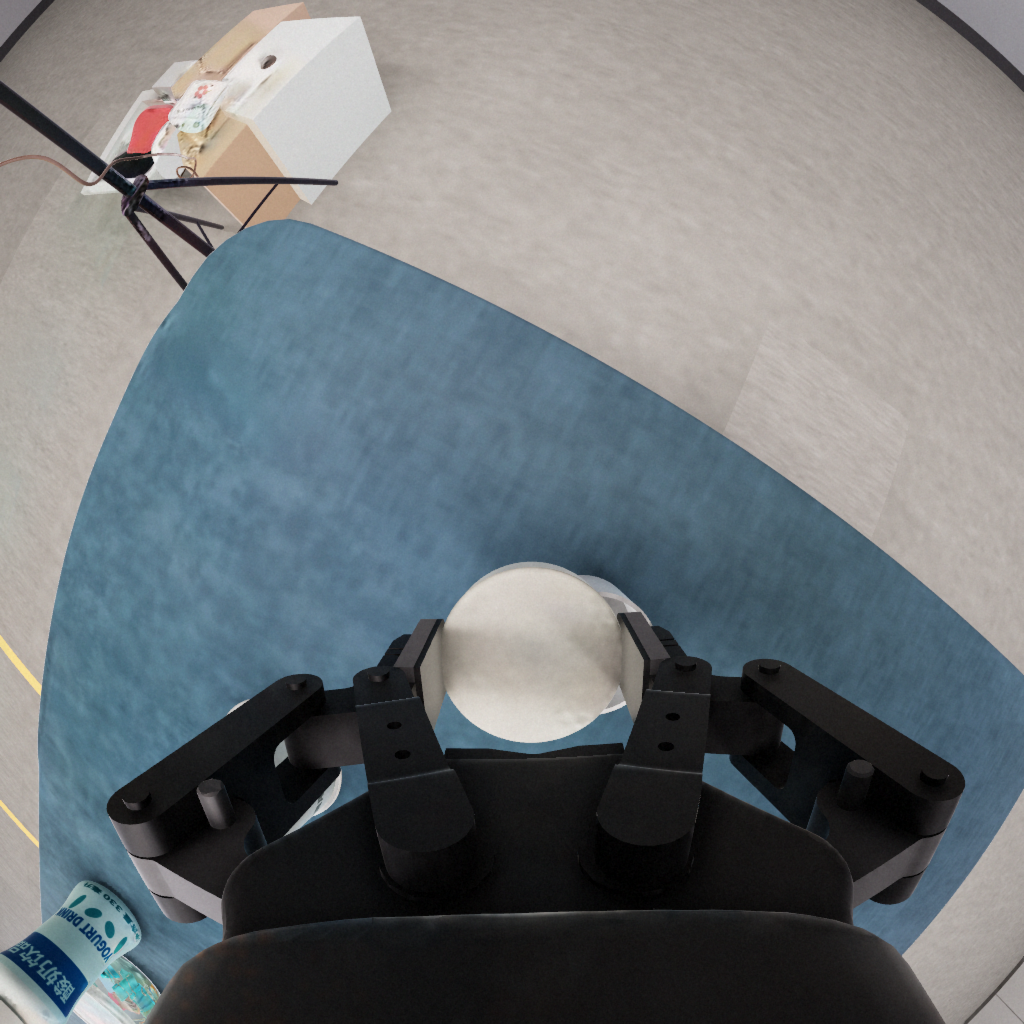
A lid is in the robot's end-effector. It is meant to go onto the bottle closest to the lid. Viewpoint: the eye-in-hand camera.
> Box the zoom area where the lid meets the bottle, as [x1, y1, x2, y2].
[290, 430, 700, 840]
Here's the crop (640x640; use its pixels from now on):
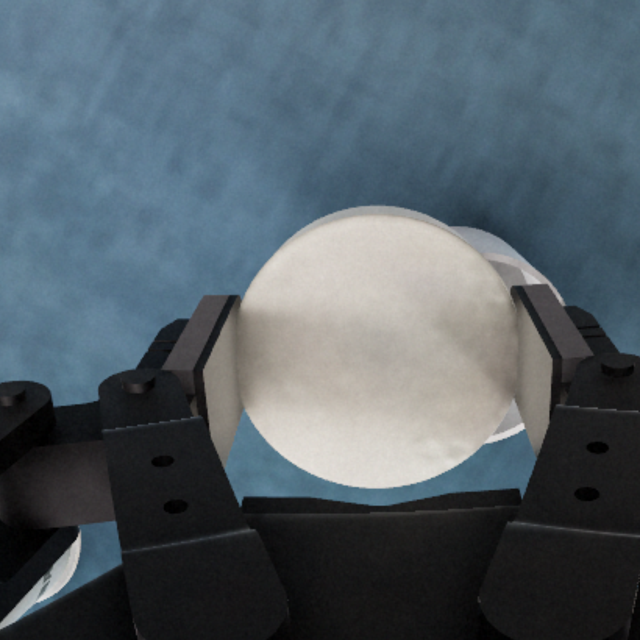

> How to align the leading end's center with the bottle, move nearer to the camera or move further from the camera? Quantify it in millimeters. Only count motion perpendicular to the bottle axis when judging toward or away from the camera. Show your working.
Leading end at [376, 331], bottle at [475, 351]
Gap along the axis ≈ 21.3 mm
Pushed straight on, it lands at [374, 308]
Its miss has a component of 73.2 px nearer to the camera
Scale that way ≈ 4.05 px/mm
Offset = 73.2 / 4.05 = 18.1 mm
Answer: Further, 18.1 mm

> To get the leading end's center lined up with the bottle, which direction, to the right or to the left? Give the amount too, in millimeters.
Right, 19.4 mm

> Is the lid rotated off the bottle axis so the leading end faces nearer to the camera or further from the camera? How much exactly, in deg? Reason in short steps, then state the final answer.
If it were straight, the lid would be seen about 15° from end-on
It's seen about 16° from end-on
Its back end leans 16 - 15 = 1° further from the camera, so its leading end points nearer to the camera
Answer: Nearer, 1°

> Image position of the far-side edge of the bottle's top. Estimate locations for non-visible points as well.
[502, 440]

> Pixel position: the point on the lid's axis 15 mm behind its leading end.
[377, 353]

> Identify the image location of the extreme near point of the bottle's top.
[445, 256]

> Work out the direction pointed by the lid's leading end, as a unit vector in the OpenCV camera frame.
[0.03, -0.03, 1.00]

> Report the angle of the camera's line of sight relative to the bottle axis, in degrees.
19°
